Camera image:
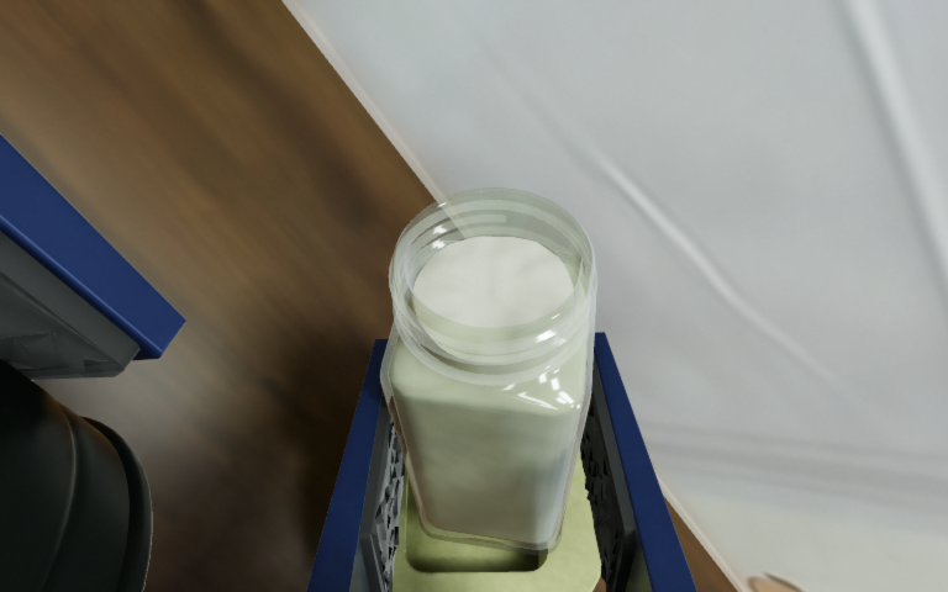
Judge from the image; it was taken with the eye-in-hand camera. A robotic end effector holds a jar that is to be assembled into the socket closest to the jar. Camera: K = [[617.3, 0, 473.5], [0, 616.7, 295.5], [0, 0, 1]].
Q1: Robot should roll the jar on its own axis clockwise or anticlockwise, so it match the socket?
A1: anticlockwise
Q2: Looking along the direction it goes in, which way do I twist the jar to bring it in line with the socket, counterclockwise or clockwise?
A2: Twist it 11° counterclockwise.
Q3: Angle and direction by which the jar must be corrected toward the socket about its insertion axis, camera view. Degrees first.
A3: 11° counterclockwise
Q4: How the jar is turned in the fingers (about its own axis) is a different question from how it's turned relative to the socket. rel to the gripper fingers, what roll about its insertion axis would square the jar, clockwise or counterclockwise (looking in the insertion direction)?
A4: counterclockwise
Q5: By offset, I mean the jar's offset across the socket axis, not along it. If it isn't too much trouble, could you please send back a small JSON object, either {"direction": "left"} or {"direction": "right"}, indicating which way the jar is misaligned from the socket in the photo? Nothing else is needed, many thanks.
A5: {"direction": "right"}
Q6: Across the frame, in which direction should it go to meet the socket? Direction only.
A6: left
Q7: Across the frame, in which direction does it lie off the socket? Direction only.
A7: right
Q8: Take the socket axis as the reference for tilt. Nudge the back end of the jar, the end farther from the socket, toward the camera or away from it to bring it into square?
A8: Toward the camera
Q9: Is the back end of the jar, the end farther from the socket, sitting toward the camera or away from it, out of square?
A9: Away from it
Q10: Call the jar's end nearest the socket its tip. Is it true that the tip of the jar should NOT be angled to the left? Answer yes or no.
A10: no
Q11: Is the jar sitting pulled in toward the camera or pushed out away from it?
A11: Pushed out away from the camera, 6.0 mm.
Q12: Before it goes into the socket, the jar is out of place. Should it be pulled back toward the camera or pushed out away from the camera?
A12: Pulled back
